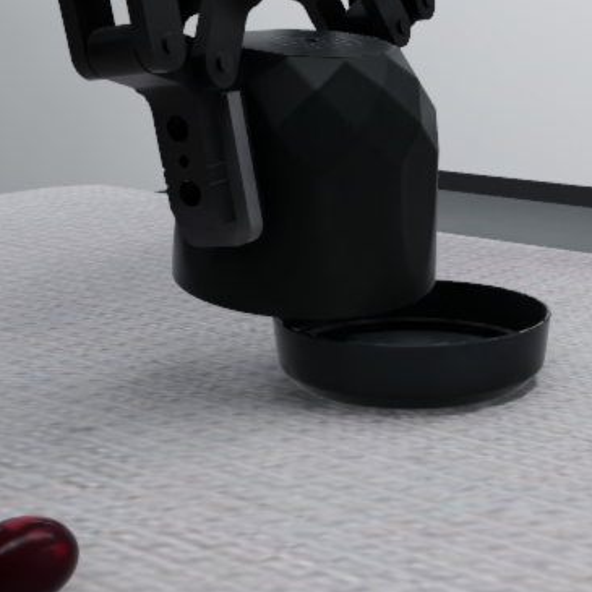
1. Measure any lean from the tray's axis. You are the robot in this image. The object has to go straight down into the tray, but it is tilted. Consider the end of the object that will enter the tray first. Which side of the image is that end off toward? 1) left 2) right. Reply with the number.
1
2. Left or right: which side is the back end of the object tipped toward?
Right
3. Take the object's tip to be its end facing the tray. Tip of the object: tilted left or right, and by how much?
Left by 3°
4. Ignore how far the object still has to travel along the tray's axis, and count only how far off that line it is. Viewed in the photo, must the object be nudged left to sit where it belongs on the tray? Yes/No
No
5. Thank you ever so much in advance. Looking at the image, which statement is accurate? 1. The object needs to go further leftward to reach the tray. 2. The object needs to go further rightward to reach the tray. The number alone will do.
2
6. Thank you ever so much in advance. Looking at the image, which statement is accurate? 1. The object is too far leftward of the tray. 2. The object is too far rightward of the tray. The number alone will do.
1
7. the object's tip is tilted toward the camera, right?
no
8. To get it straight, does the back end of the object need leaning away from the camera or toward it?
Away from the camera
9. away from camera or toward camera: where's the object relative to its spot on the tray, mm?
toward camera, 4.0 mm
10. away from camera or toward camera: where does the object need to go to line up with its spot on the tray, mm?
away from camera, 4.0 mm
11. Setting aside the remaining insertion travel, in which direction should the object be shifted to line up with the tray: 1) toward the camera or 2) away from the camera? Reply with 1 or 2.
2
